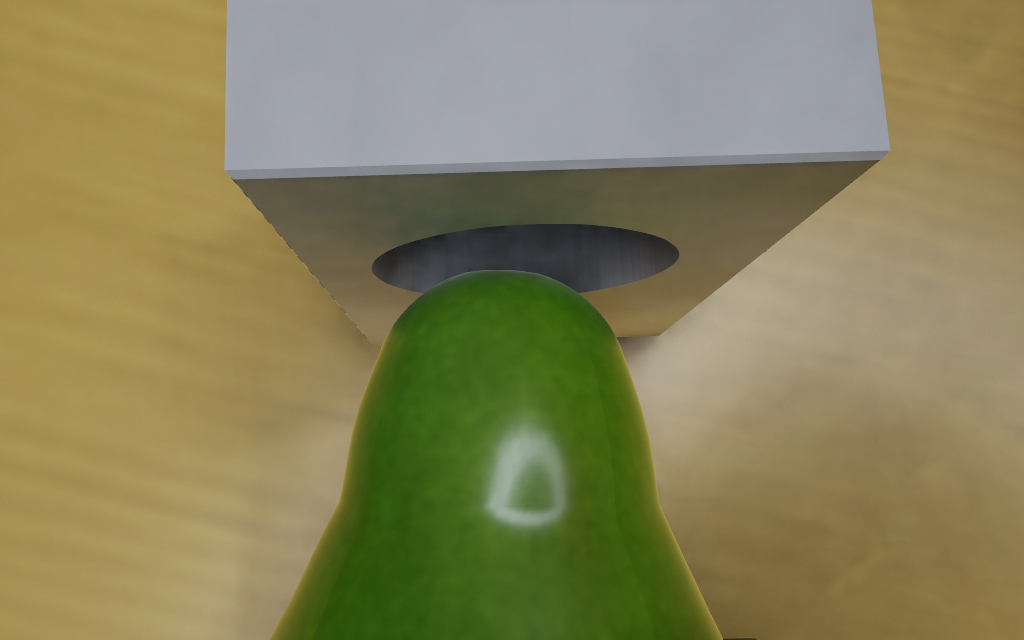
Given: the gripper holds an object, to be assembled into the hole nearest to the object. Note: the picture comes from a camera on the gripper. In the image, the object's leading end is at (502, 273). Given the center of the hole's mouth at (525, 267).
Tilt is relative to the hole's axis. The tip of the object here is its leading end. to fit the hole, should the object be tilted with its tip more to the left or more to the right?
left

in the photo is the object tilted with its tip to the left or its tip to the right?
right

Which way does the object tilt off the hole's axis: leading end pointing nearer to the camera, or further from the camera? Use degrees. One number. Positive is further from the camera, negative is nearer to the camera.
-6

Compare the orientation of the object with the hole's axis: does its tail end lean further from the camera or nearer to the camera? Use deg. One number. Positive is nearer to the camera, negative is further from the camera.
-6
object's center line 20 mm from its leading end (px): (500, 438)

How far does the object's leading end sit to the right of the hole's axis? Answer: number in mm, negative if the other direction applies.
-2.9
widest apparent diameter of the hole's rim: 308 px
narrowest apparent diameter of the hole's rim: 73 px

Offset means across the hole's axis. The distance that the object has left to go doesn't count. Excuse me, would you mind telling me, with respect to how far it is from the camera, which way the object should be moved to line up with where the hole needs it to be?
Farther from the camera
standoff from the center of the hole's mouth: 2.3 mm
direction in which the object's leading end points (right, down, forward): [0.01, -1.00, 0.06]
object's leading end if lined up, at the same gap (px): (526, 284)
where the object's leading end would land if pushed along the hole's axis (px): (501, 254)
